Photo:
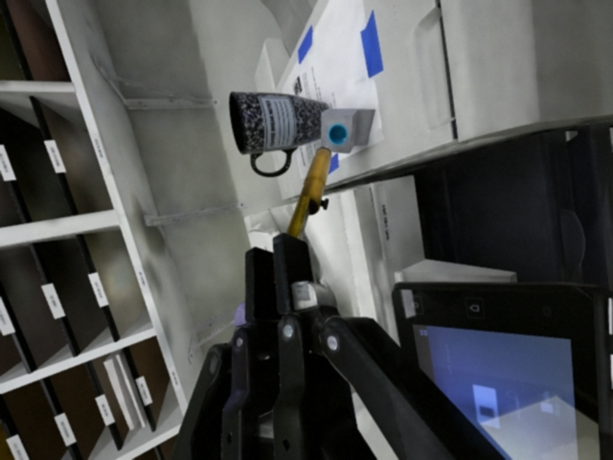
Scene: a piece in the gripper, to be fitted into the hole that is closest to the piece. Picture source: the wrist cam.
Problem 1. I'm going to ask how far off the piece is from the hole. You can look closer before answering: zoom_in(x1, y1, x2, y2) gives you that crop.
zoom_in(270, 100, 370, 200)
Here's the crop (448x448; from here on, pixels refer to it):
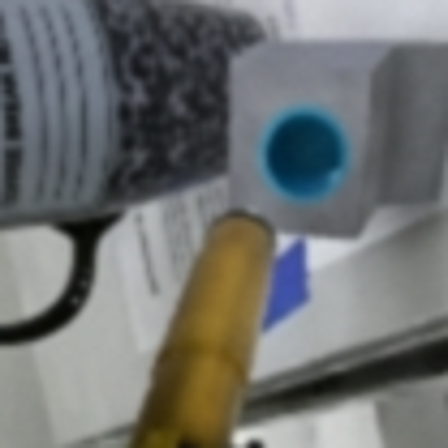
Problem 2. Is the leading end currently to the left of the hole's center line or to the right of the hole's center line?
left
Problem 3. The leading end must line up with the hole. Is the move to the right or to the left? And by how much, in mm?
right, 7 mm
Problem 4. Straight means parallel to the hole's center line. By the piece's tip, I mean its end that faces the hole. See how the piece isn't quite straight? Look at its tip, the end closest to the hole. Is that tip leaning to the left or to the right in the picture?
Left
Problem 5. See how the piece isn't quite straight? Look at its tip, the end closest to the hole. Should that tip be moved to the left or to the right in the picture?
Right
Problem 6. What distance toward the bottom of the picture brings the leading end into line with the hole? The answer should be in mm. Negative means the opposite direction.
-9
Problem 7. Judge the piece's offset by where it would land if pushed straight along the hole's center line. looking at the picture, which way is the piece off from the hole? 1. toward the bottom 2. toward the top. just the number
1
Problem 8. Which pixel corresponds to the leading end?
[249, 217]
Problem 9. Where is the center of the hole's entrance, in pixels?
[303, 155]
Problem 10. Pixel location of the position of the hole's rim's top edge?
[307, 113]
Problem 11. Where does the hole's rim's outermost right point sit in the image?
[342, 160]
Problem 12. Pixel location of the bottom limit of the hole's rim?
[300, 195]
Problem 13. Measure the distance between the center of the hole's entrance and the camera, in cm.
28.9 cm
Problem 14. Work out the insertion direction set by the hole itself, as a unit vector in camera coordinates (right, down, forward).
[0.35, -0.61, 0.71]
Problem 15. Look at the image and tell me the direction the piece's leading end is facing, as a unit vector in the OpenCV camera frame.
[0.18, -0.66, 0.73]
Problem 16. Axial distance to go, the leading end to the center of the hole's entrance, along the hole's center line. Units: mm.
Unclear from this far: probably 13 to 43 mm. A closer look would help.
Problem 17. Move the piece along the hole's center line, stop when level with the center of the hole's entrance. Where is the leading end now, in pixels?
[275, 186]
